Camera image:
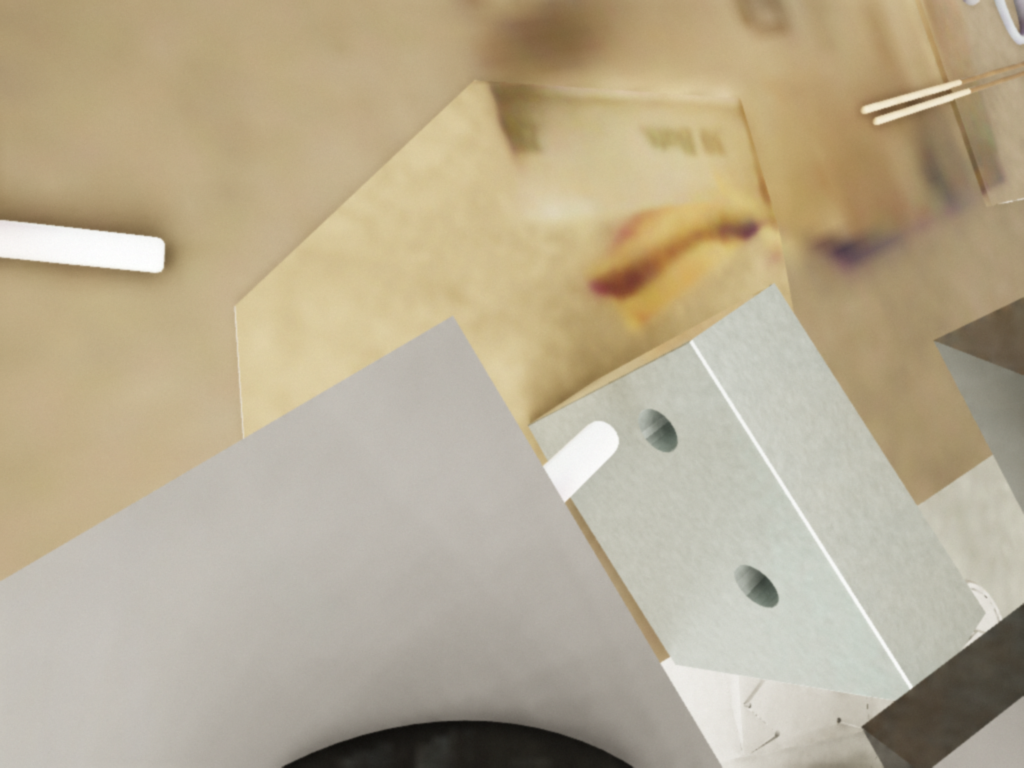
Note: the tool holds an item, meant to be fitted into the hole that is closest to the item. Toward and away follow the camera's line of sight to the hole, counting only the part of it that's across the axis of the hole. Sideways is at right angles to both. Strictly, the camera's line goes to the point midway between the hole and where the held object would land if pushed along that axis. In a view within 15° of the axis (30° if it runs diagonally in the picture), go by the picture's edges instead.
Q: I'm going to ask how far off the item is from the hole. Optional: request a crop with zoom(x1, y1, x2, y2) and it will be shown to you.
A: zoom(510, 350, 700, 540)
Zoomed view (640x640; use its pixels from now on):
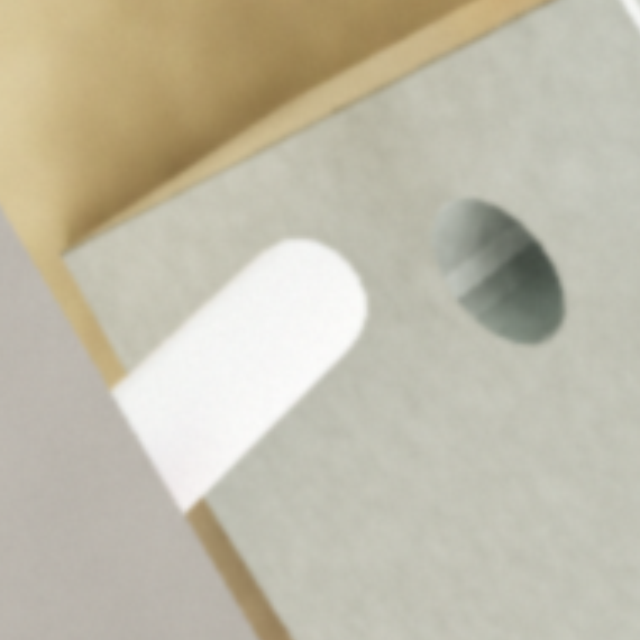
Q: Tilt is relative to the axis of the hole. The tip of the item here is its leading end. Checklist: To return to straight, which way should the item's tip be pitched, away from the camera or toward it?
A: The tip should be pitched 14° toward the camera.
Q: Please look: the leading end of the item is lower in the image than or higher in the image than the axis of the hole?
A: Higher
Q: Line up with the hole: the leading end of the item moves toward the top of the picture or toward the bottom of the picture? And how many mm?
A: Down, 8.9 mm
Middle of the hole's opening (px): (496, 272)
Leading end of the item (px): (318, 287)
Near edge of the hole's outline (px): (539, 242)
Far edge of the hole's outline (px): (456, 300)
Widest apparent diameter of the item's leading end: 121 px
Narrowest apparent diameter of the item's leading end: 86 px
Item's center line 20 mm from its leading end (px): (206, 394)
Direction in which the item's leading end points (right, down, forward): [0.59, -0.42, 0.69]
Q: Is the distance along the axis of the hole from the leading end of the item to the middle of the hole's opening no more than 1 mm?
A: No
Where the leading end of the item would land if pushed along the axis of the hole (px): (435, 202)
